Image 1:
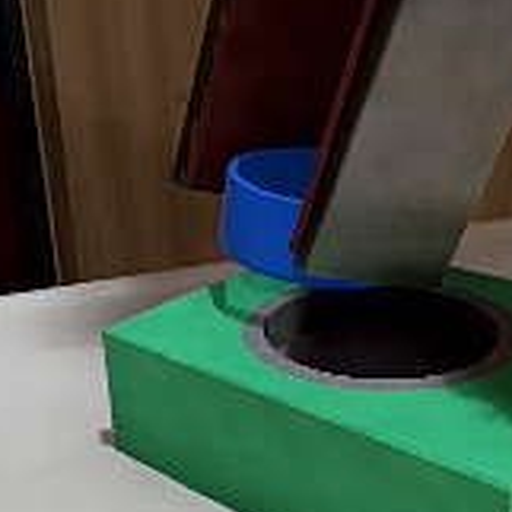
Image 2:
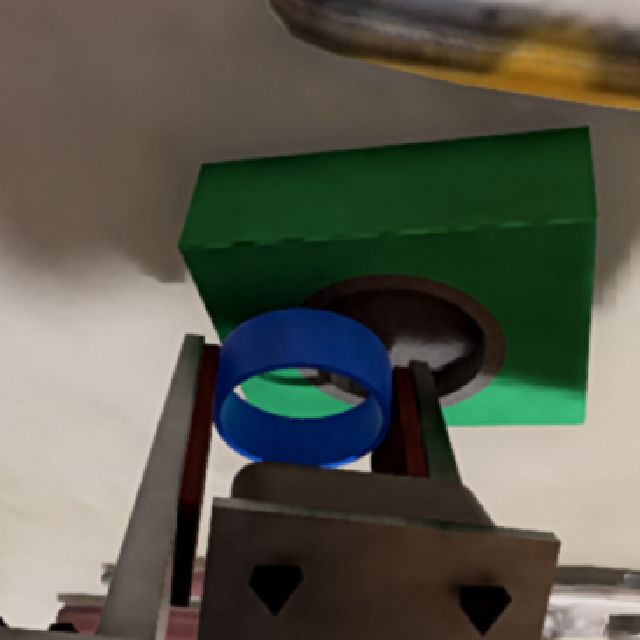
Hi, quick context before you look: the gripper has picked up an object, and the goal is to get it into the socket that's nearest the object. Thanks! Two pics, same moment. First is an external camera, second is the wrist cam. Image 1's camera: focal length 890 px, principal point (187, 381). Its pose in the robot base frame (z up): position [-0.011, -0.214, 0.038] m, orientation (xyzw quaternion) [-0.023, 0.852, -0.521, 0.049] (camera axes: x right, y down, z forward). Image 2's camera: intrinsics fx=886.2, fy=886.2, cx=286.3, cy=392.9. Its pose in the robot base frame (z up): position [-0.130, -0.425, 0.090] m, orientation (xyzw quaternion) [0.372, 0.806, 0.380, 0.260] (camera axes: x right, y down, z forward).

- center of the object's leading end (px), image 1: (318, 247)
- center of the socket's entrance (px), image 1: (378, 327)
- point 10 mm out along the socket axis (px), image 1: (381, 265)
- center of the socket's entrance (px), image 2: (393, 350)
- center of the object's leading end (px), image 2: (302, 369)
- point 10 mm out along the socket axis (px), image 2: (389, 391)
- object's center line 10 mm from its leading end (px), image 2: (301, 411)
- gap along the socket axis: 8.2 mm
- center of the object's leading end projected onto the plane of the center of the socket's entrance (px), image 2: (308, 335)
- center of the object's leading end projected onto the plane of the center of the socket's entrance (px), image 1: (318, 294)

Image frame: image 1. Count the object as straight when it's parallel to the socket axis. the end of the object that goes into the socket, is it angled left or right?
left

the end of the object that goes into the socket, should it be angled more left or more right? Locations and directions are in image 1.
right

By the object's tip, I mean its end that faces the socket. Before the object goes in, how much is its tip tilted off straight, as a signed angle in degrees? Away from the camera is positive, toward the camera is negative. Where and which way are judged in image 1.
+2°

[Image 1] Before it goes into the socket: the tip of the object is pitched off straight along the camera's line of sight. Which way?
Away from the lens

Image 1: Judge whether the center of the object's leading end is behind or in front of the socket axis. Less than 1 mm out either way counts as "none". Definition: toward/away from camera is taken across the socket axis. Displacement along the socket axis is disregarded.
behind

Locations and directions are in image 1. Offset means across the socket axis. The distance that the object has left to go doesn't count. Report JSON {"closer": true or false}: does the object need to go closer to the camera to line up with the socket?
{"closer": true}

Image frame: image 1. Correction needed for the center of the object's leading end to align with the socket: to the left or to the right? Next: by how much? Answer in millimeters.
right, 9.6 mm

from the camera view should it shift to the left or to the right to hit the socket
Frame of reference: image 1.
to the right
